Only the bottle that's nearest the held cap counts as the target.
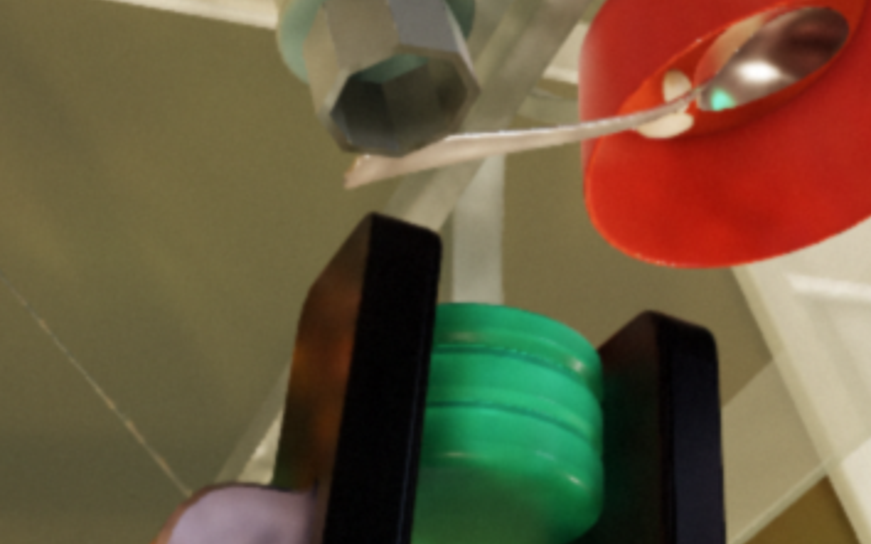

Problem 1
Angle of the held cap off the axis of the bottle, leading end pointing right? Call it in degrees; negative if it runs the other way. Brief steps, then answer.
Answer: Leading end at [476, 362]
10 mm back along its center line: [471, 456]
If it were straight, that would be at [502, 451]
The difference has a component of 30.9 px left
At about 10.34 px/mm, that's 30.9 / 10.34 = 3.0 mm
Its rear end leans asin(3.0 / 10) = 17° that way, so its leading end points right
Answer: 17
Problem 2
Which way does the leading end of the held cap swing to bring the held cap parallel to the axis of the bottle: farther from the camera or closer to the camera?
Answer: farther
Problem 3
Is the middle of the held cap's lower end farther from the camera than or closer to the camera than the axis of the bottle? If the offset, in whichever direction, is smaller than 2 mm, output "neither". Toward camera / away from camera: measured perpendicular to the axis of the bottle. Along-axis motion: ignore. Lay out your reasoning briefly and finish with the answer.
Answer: Leading end at [476, 362], bottle at [399, 104]
Gap along the axis ≈ 36.6 mm
Pushed straight on, it lands at [401, 104]
Its miss has a component of 0.5 px farther from the camera
Scale that way ≈ 5.49 px/mm
Offset = 0.5 / 5.49 = 0.1 mm
Answer: neither
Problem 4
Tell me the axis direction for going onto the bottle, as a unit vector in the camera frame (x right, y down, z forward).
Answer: [-0.21, -0.70, 0.68]
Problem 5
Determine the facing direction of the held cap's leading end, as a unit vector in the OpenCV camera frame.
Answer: [0.08, -0.77, 0.63]
